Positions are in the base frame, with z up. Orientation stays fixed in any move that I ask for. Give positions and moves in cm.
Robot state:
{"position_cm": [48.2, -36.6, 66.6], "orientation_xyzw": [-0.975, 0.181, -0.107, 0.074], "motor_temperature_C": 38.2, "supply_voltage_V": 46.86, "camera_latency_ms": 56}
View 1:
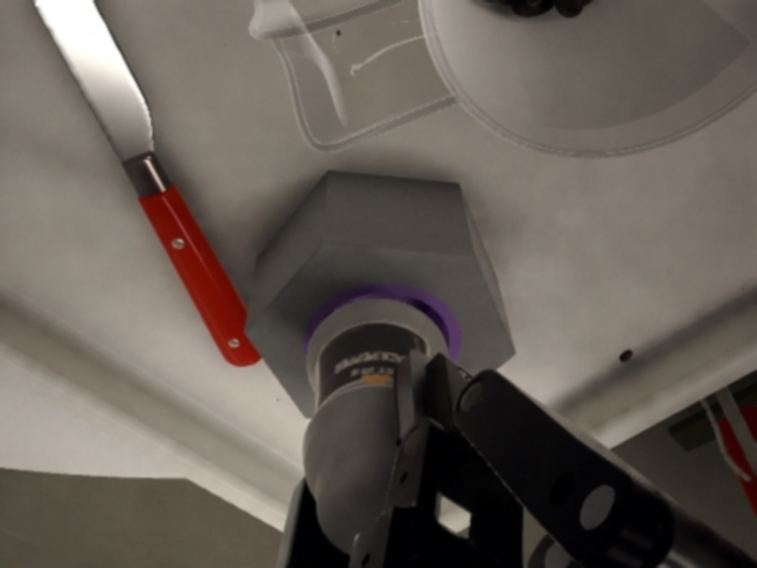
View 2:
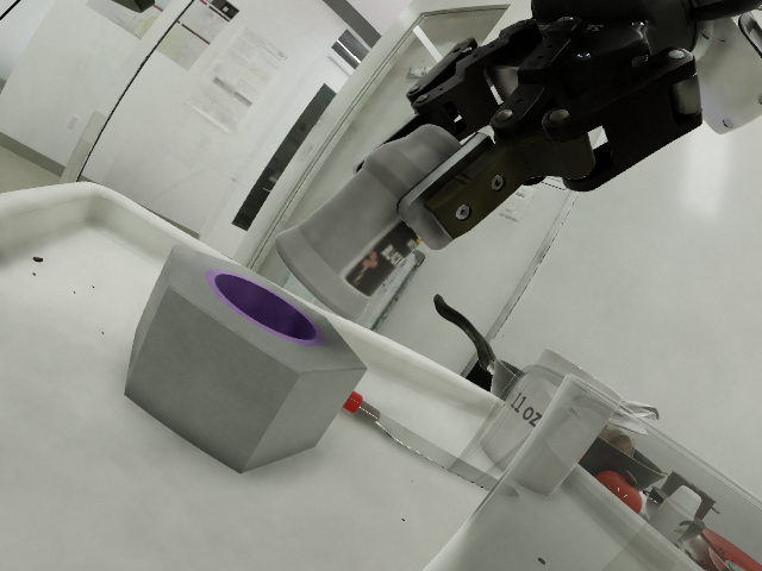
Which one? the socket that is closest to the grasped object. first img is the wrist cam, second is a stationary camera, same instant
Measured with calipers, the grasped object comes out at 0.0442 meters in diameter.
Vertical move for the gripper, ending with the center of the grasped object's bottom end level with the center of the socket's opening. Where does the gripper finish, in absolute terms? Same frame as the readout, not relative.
[48.2, -36.6, 64.6]
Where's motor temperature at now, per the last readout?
38.2 C
